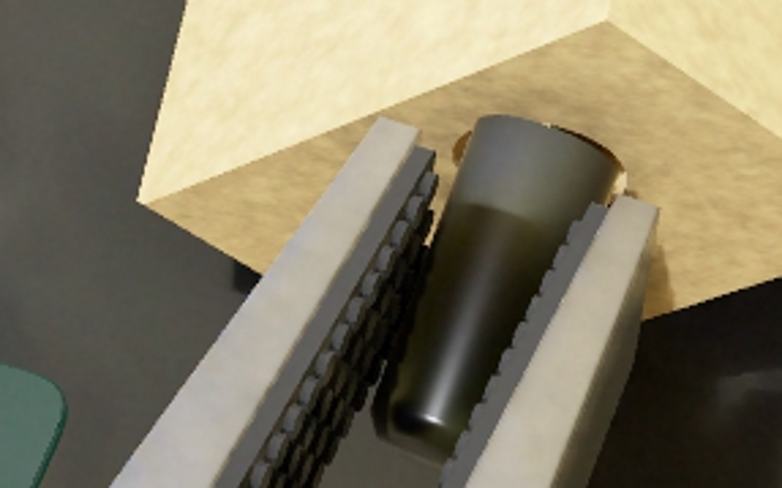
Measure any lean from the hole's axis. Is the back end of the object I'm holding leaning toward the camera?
No.

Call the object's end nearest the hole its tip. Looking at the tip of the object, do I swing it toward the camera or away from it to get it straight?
Away

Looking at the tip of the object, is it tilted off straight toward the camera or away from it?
Toward

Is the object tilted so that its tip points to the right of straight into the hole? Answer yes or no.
yes

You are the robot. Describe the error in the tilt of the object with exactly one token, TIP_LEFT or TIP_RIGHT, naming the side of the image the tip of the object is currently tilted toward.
TIP_RIGHT

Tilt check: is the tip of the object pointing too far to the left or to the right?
right

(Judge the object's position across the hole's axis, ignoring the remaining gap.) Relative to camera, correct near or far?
Far

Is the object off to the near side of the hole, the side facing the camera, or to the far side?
near
